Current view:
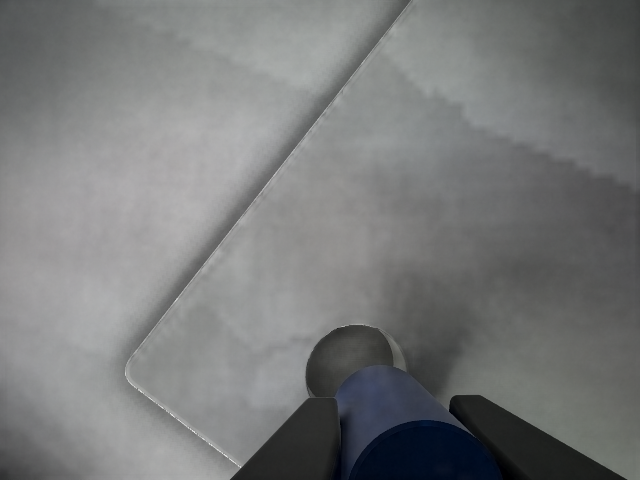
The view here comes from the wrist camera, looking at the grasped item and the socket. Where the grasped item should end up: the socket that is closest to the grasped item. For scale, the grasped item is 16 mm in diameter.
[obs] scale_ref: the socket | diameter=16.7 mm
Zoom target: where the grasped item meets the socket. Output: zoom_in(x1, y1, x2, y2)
zoom_in(260, 240, 500, 480)
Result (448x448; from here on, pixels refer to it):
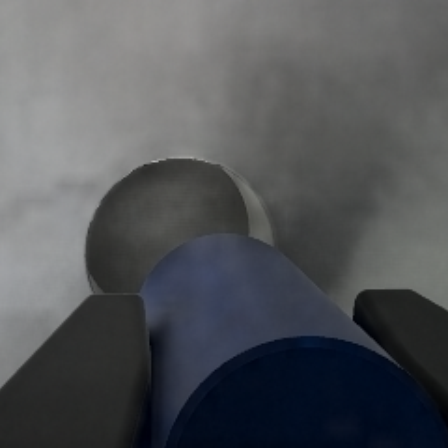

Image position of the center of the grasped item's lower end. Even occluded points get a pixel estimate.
[225, 325]

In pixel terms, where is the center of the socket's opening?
[180, 253]

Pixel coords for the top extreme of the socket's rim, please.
[180, 157]

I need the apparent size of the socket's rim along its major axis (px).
191 px

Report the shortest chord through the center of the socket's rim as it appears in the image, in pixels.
187 px

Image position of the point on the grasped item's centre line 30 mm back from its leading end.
[266, 406]

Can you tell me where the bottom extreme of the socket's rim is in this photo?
[181, 349]

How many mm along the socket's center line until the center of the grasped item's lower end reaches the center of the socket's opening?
Unclear from nearly end-on: roughly 0 to 12 mm. A side view would help.

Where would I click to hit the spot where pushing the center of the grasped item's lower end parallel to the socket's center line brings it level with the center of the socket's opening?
[220, 319]

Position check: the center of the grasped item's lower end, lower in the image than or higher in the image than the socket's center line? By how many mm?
Lower, 5.9 mm

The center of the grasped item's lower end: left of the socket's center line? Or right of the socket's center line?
Right

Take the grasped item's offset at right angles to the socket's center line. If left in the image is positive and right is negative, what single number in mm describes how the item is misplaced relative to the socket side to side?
-3.5 mm

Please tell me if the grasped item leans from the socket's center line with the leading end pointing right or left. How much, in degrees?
Right, 3.3°

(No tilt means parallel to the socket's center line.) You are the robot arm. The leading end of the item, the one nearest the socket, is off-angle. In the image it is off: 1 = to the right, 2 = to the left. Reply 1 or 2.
1

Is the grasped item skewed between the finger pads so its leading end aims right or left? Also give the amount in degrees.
0.0°

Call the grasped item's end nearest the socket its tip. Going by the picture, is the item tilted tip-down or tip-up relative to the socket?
tip-down

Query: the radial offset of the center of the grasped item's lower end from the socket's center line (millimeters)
6.9 mm
